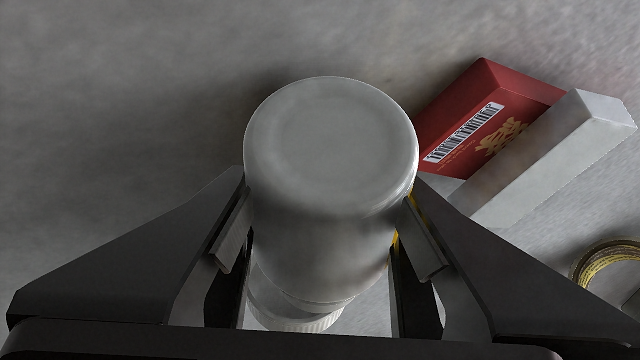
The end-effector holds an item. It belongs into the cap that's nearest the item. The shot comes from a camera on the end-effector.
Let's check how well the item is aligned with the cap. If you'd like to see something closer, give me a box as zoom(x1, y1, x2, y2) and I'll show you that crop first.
zoom(200, 70, 490, 360)
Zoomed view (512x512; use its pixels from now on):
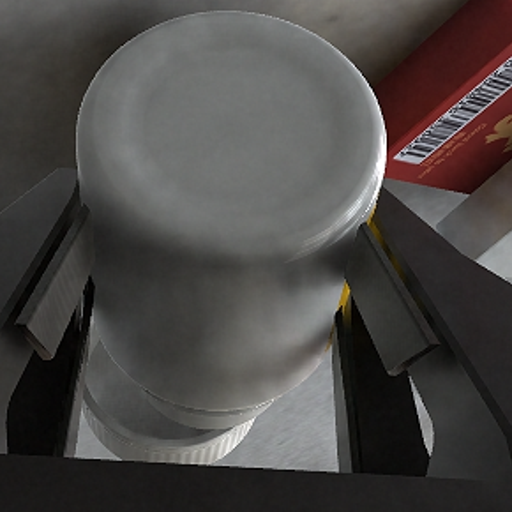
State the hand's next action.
Move the item 6.3 mm left and 2.8 mm farther from the camera. Then push it straight in.
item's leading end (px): (210, 355)
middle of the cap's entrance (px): (171, 352)
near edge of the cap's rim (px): (164, 440)
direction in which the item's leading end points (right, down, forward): [-0.04, 0.54, 0.84]
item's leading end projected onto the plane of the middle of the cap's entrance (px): (208, 371)
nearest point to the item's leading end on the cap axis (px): (172, 336)
